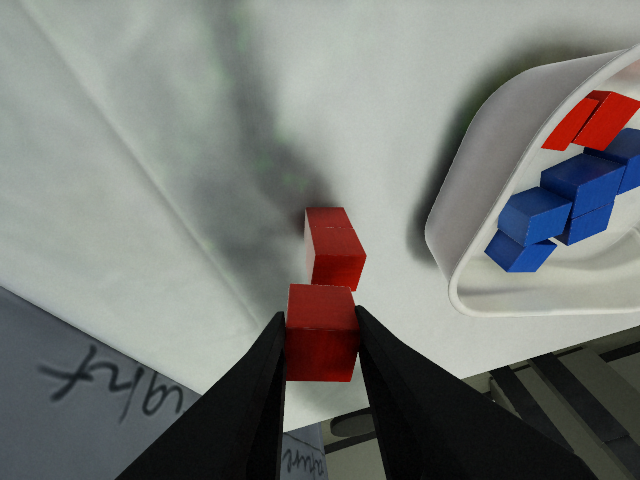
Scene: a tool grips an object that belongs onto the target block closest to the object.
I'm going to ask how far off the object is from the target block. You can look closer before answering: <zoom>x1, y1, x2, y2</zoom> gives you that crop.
<zoom>210, 230, 400, 420</zoom>
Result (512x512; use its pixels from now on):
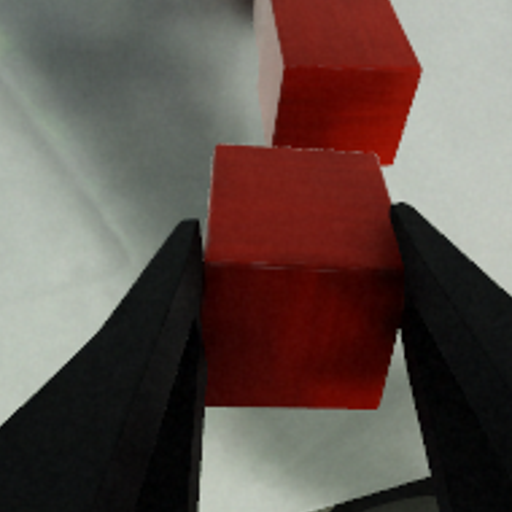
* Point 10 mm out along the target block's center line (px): [352, 153]
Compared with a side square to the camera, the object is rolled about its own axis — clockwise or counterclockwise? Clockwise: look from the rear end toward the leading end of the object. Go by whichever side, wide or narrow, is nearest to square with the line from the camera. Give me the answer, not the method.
Clockwise
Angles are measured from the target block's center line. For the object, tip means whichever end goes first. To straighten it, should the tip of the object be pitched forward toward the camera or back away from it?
The tip should be pitched forward toward the camera.
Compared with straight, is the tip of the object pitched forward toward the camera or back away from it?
The tip is pitched back away from the camera.
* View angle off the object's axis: 39.9 degrees
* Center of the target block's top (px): [343, 121]
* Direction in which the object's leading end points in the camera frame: [-0.07, -0.41, 0.91]
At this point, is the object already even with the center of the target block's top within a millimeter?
No
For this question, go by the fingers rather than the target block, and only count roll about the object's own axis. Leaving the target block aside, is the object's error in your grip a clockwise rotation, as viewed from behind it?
Yes
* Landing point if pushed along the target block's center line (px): [274, 131]
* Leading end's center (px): [288, 211]
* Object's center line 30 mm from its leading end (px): [298, 338]
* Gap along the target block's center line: 22.8 mm
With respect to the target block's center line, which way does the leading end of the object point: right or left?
Right
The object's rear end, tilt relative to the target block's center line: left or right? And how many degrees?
Left, 2.1 degrees
